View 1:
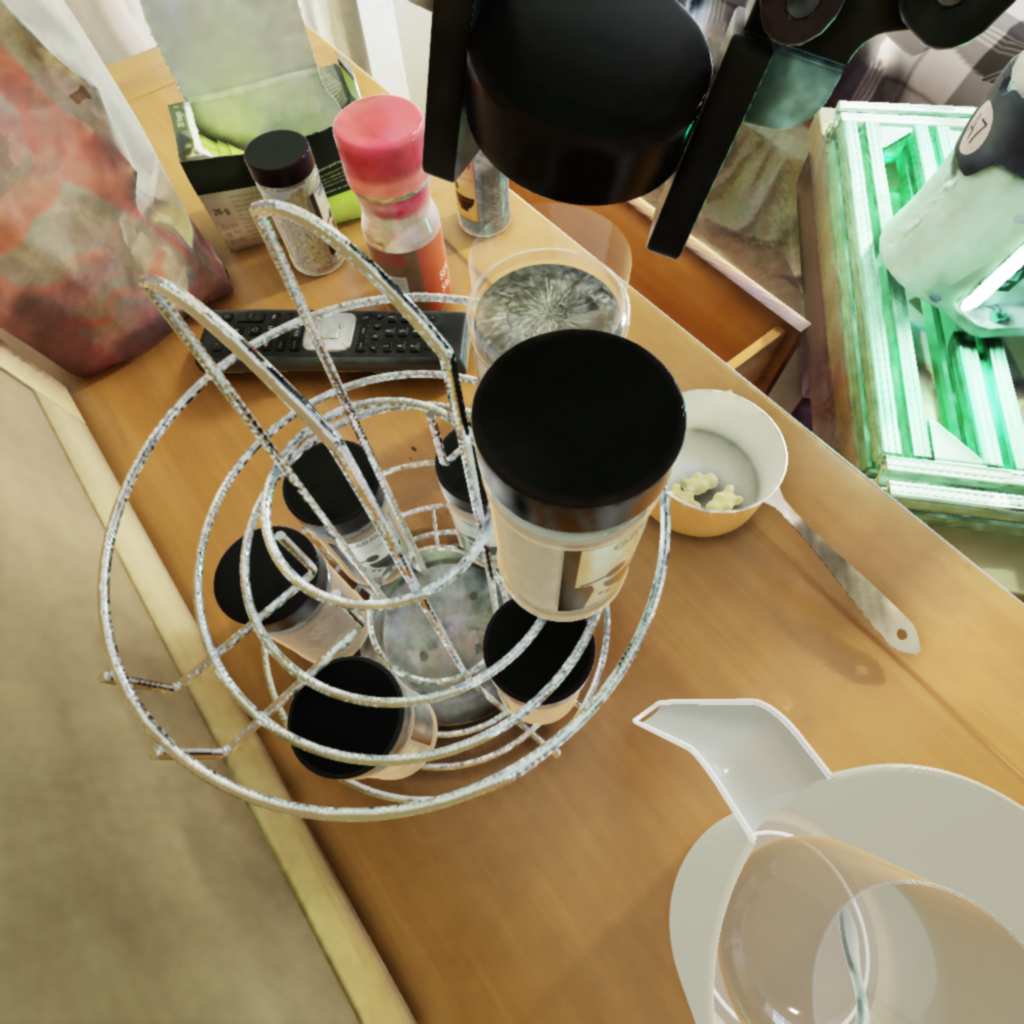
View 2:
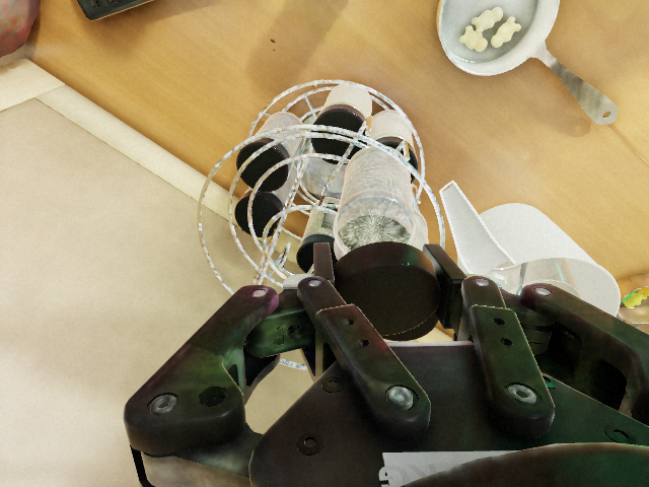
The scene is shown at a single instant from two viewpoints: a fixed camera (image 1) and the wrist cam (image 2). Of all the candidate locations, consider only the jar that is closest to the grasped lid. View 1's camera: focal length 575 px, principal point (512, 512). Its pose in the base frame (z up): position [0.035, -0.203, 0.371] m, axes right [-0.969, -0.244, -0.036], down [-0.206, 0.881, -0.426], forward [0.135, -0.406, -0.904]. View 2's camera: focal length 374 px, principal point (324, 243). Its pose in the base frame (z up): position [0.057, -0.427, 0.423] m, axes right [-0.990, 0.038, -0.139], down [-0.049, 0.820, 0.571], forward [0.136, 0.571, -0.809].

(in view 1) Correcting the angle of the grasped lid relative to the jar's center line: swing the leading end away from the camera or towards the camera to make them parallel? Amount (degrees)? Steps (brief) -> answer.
Leading end at (578, 115)
10 mm back along its center line: (590, 63)
If it were straight, that would be at (582, 57)
The difference has a component of 4.5 px towards the camera
At about 3.13 px/mm, that's 4.5 / 3.13 = 1.4 mm
Its tail end leans asin(1.4 / 10) = 8° that way, so its leading end points away from the camera
Final answer: towards, 8°

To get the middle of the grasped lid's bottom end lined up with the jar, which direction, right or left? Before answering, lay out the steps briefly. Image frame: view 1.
Leading end at (578, 115), jar at (548, 303)
Gap along the axis ≈ 44.8 mm
Pushed straight on, it lands at (567, 290)
Its miss has a component of 18.5 px right
Scale that way ≈ 3.75 px/mm
Offset = 18.5 / 3.75 = 4.9 mm
Final answer: left

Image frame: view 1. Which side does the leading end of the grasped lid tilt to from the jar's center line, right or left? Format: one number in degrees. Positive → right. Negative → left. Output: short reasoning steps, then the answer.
Leading end at (578, 115)
10 mm back along its center line: (590, 63)
If it were straight, that would be at (582, 57)
The difference has a component of 7.6 px right
At about 5.51 px/mm, that's 7.6 / 5.51 = 1.4 mm
Its tail end leans asin(1.4 / 10) = 8° that way, so its leading end points left
Final answer: -8

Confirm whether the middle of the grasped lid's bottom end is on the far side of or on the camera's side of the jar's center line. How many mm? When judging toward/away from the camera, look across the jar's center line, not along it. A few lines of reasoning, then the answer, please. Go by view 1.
View 1: leading end at (578, 115), jar at (548, 303)
View 2: leading end at (380, 280), jar at (374, 233)
Let g be the gap along the axis, d the offset away from view 1's camera, and s the offset to the right in view 1
s ≈ 4.9 mm
In view 1 it looks 35.1 mm out along the axis: 0.71 g + 0.7 d - 0.02 s = 35.1
In view 2 it looks 19.8 mm out along the axis: 0.55 g - 0.82 d - 0.16 s = 19.8
Solving: g = 44.7 mm, d = 4.9 mm
Final answer: far side, 4.9 mm
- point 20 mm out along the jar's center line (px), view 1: (550, 238)
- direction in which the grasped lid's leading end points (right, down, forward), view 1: [-0.09, 0.28, 0.96]
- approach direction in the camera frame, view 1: [0.04, 0.43, 0.90]
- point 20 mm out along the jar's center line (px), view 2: (372, 255)
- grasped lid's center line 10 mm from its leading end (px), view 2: (384, 298)
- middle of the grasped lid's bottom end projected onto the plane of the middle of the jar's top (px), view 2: (382, 224)
